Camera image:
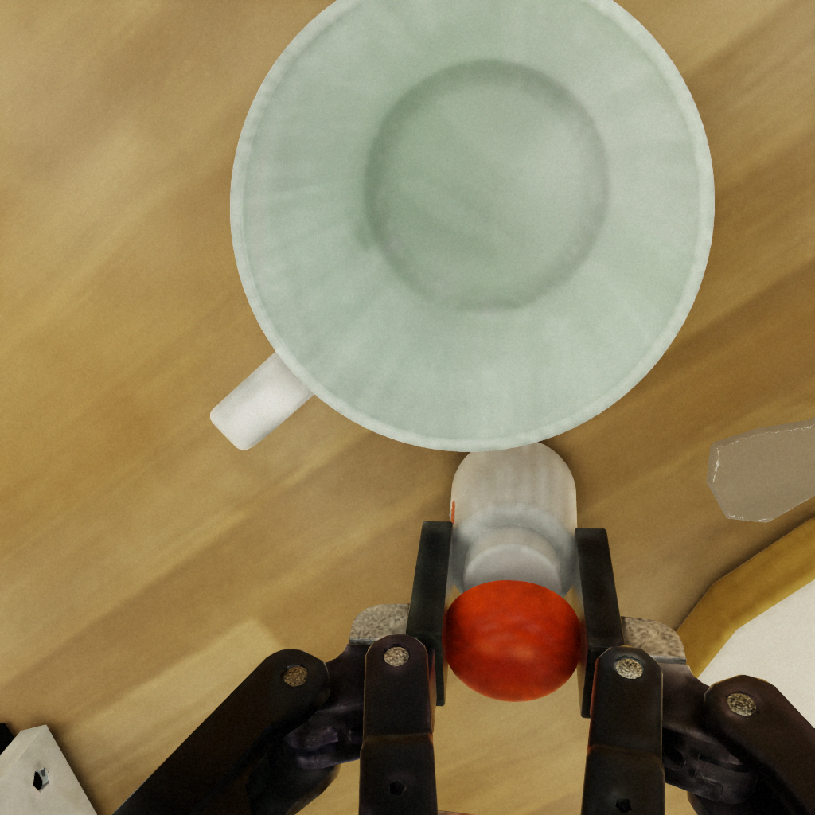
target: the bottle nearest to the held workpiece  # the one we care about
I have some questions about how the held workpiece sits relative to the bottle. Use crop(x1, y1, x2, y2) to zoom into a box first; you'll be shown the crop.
crop(350, 500, 610, 760)
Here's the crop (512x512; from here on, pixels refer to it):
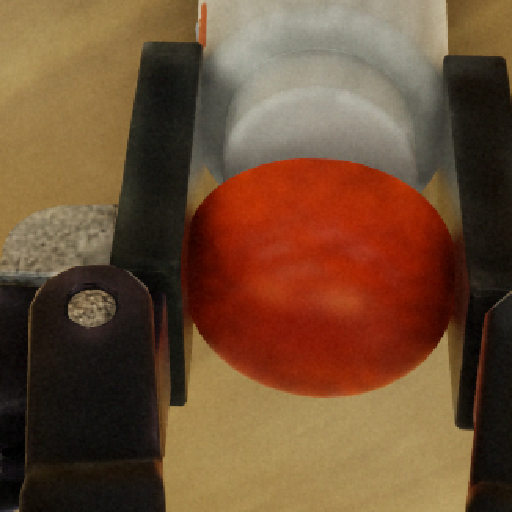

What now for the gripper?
Swing the held workpiece's tail end 13 degrees toward the camera, pivoting on its leading end. Move the held workpiece 6 mm toward the camera. Then slide it straight on.

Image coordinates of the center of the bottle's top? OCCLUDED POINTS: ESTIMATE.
(318, 176)

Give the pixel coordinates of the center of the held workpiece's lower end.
(318, 254)

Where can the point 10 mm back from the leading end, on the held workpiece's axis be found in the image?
(317, 325)

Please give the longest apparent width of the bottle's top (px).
198

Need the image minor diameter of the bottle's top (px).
167

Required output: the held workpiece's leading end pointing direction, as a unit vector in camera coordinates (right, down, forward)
[0.11, -0.52, 0.85]

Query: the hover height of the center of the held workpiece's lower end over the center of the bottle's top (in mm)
6

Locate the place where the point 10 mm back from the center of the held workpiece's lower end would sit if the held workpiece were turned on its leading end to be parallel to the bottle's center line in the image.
(317, 309)
